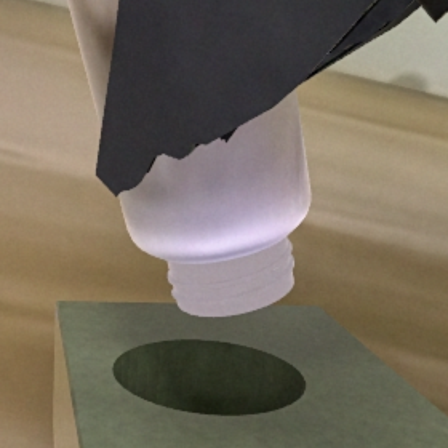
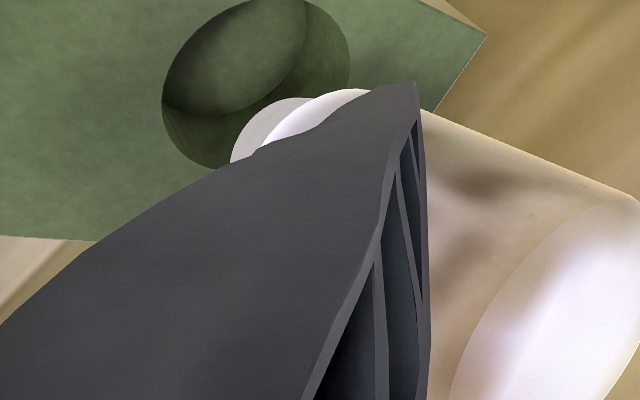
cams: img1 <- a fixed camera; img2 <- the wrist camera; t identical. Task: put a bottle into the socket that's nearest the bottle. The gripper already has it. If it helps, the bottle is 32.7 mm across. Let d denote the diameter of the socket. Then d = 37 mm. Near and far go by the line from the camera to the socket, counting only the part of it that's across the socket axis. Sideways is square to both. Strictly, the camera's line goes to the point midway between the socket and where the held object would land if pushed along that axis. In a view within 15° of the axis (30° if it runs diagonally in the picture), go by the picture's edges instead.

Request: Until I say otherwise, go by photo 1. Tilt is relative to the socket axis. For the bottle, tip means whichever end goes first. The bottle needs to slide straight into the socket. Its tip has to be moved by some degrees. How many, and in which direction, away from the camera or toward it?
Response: 7 degrees, toward the camera.
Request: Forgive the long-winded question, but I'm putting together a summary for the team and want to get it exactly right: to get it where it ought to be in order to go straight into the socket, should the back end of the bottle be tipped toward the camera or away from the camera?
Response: Away
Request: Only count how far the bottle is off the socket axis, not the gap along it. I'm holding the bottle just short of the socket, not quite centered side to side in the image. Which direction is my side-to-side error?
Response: Rightward.
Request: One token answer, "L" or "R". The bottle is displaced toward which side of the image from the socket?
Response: R
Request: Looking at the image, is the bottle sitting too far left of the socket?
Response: No
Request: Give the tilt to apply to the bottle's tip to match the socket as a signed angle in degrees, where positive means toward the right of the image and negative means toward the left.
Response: -16°
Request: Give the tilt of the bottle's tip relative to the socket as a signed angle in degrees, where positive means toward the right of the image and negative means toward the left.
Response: +16°
